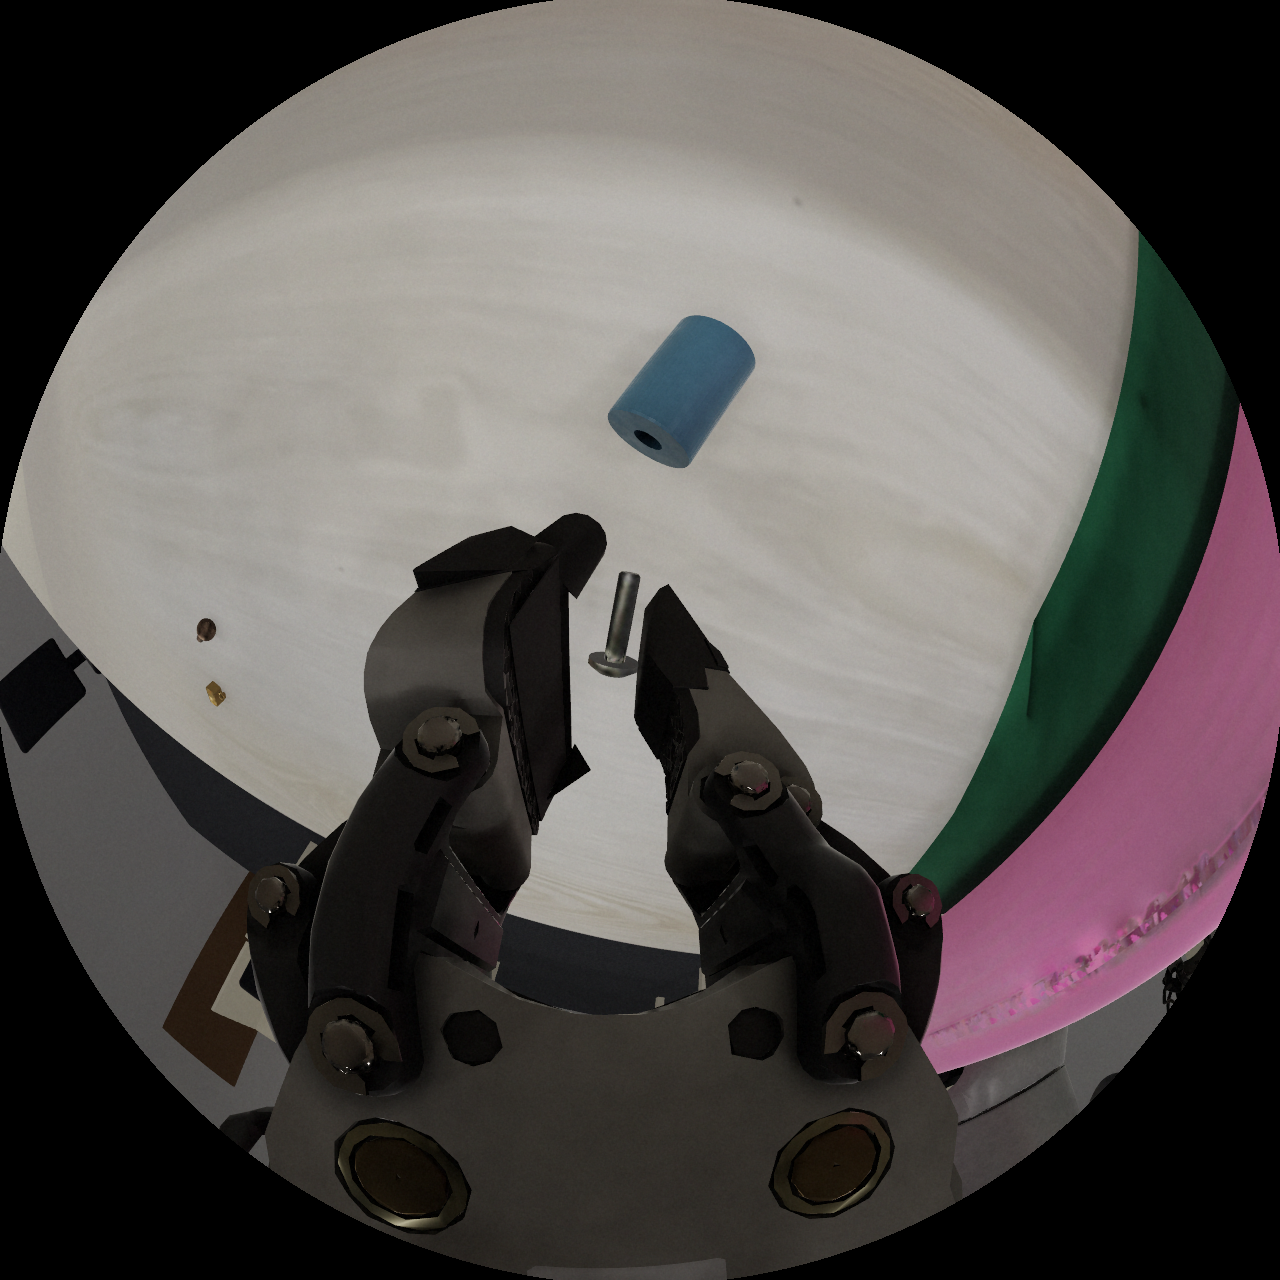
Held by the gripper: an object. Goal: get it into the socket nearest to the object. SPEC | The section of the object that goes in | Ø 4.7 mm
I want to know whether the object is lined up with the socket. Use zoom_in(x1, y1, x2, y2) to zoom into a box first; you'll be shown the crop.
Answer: zoom_in(460, 370, 890, 800)
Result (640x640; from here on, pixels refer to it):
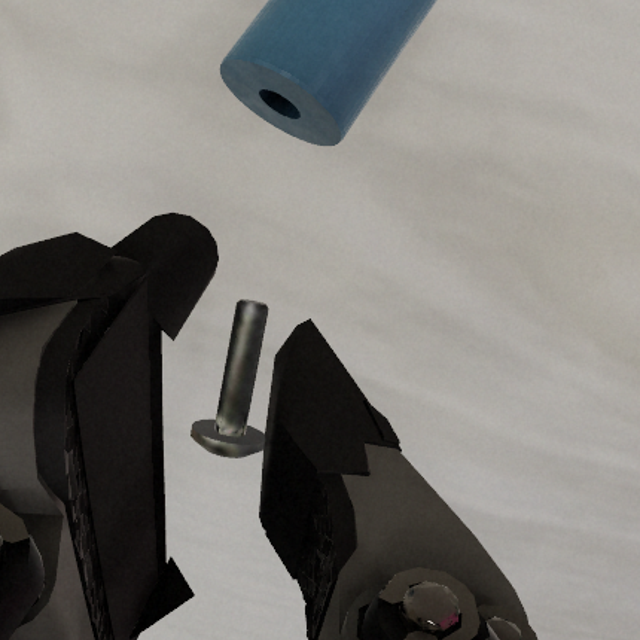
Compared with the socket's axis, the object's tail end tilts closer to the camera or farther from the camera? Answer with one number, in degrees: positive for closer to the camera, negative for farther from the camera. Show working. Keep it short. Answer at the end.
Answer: If it were straight, the object would be seen about 86° from end-on
It's seen about 96° from end-on
Its tail end leans 96 - 86 = 10° farther from the camera, so its leading end points closer to the camera
Final answer: -10
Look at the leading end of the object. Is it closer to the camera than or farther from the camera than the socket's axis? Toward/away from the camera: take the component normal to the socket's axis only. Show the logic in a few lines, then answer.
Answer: Leading end at [253, 301], socket at [279, 104]
Gap along the axis ≈ 23.8 mm
Pushed straight in, it lands at [338, 169]
Its miss has a component of 22.9 px farther from the camera
Scale that way ≈ 2.25 px/mm
Offset = 22.9 / 2.25 = 10.2 mm
Final answer: farther
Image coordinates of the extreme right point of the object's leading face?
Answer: [269, 304]
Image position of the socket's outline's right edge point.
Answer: [300, 117]
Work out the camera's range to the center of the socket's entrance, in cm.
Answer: 9.1 cm
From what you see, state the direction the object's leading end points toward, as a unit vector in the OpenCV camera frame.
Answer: [0.19, -0.95, -0.24]
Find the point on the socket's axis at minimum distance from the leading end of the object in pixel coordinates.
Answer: [182, 250]
